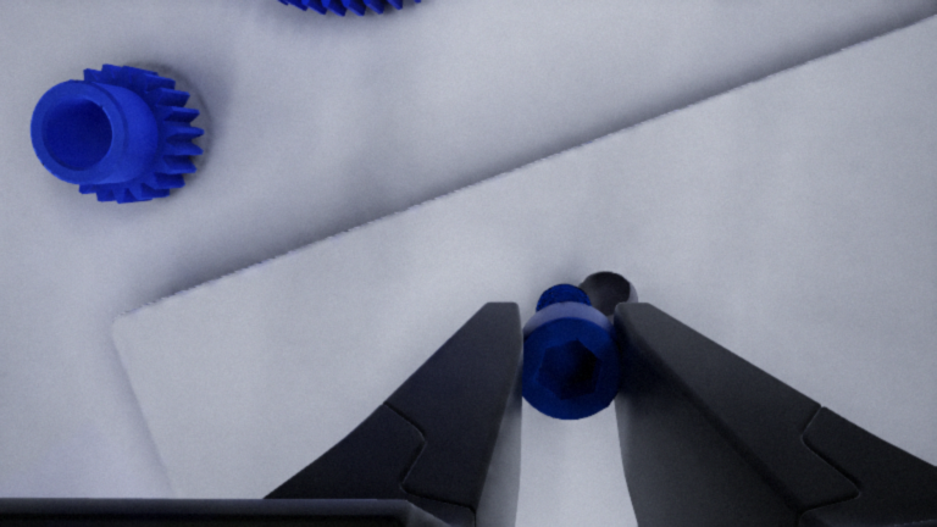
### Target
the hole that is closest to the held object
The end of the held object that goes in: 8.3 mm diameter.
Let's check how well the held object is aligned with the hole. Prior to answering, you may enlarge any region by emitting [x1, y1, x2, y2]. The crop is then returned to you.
[440, 200, 670, 430]
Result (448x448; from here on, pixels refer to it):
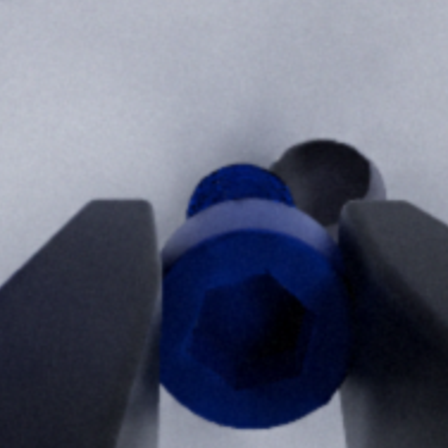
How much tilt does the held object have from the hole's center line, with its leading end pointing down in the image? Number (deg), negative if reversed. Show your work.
Leading end at (241, 214)
20 mm back along its center line: (250, 293)
If it were straight, that would be at (240, 268)
The difference has a component of 25.1 px down in the image
At about 15.3 px/mm, that's 25.1 / 15.3 = 1.6 mm
Its back end leans asin(1.6 / 20) = 5° that way, so its leading end points up in the image
So: -5
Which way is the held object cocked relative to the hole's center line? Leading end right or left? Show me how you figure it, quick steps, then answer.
Leading end at (241, 214)
20 mm back along its center line: (250, 293)
If it were straight, that would be at (240, 268)
The difference has a component of 10.2 px right
At about 15.69 px/mm, that's 10.2 / 15.69 = 0.7 mm
Its back end leans asin(0.7 / 20) = 2° that way, so its leading end points left
So: Left
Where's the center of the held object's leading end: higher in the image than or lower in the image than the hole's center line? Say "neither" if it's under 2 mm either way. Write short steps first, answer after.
Leading end at (241, 214), hole at (323, 200)
Gap along the axis ≈ 1.4 mm
Pushed straight in, it lands at (241, 211)
Its miss has a component of 12.5 px down in the image
Scale that way ≈ 12.94 px/mm
Offset = 12.5 / 12.94 = 1.0 mm
So: neither
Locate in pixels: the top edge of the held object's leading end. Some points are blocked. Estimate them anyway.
(242, 160)
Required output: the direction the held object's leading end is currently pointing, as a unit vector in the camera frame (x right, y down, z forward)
[0.08, -0.20, 0.98]
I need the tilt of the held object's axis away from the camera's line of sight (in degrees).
15
